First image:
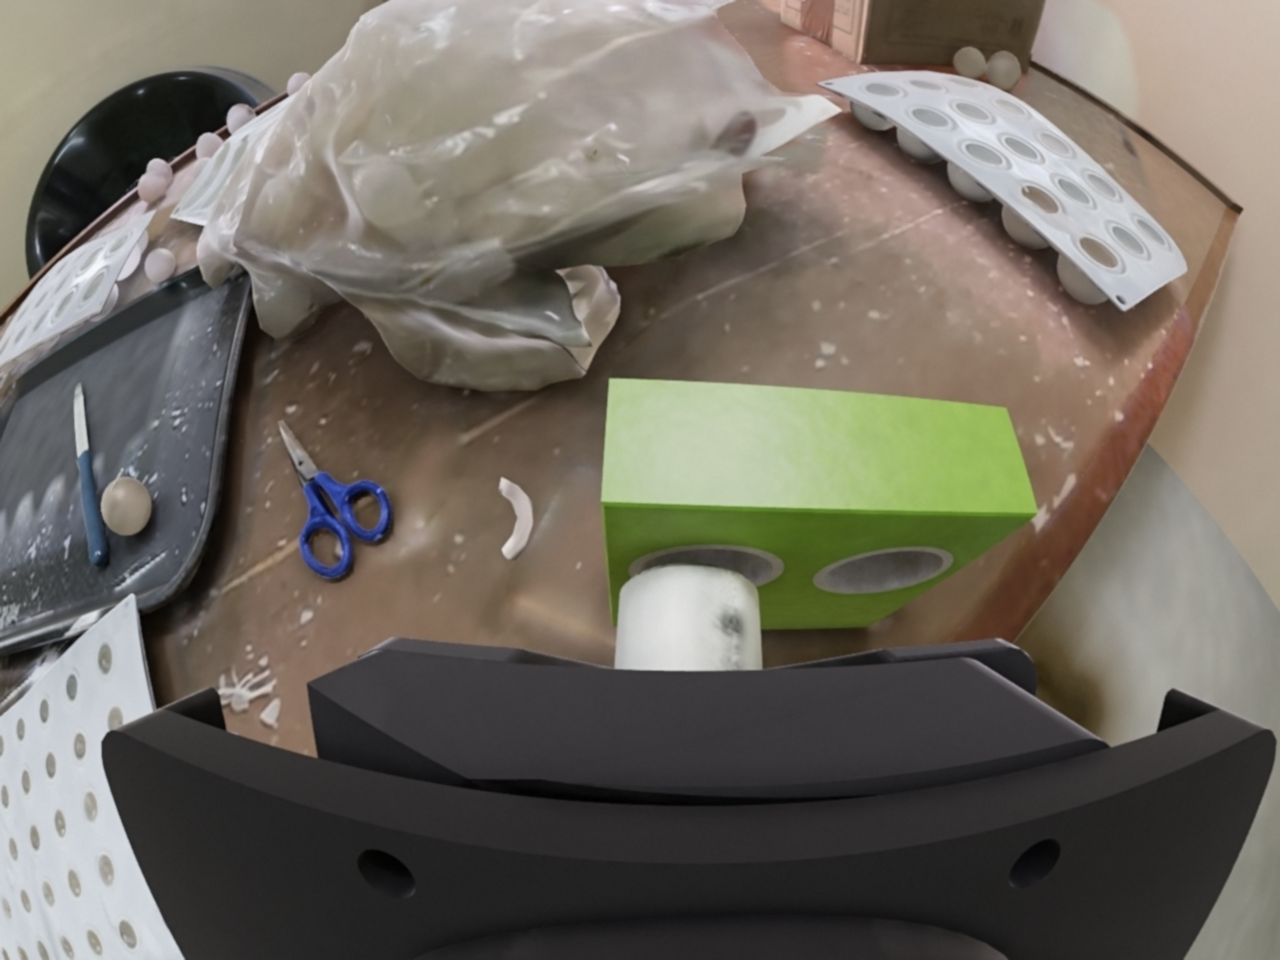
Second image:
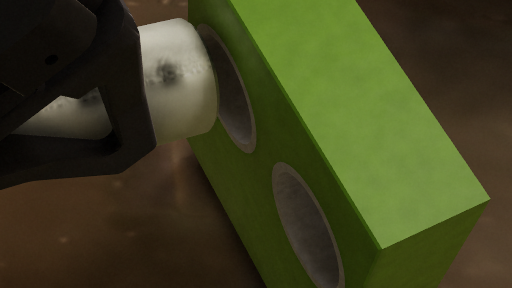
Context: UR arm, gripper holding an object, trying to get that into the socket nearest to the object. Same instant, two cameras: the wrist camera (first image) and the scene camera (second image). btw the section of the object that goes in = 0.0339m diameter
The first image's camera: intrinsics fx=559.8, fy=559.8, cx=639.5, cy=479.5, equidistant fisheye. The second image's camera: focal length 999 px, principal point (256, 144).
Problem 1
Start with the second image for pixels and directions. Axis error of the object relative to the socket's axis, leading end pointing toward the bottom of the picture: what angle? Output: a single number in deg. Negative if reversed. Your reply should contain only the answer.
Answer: 6

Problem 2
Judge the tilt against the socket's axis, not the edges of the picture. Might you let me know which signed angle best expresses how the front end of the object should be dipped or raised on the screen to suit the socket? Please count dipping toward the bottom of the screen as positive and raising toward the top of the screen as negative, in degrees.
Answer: -6°

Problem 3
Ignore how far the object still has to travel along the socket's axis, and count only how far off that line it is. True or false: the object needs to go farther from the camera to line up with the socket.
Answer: True

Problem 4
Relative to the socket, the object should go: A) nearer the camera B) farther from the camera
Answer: B

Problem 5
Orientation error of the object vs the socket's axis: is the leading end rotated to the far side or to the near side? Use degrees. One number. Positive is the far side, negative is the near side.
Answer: 8
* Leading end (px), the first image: (688, 593)
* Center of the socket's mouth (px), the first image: (706, 572)
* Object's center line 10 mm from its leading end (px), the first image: (688, 630)
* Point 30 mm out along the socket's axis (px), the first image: (707, 687)
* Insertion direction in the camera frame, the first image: [0.03, -0.89, 0.46]
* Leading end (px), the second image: (195, 74)
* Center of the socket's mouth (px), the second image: (224, 89)
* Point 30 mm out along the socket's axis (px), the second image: (130, 126)
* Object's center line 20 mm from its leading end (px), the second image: (131, 90)
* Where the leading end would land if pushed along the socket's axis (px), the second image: (217, 66)
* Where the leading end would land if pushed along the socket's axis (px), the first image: (688, 565)
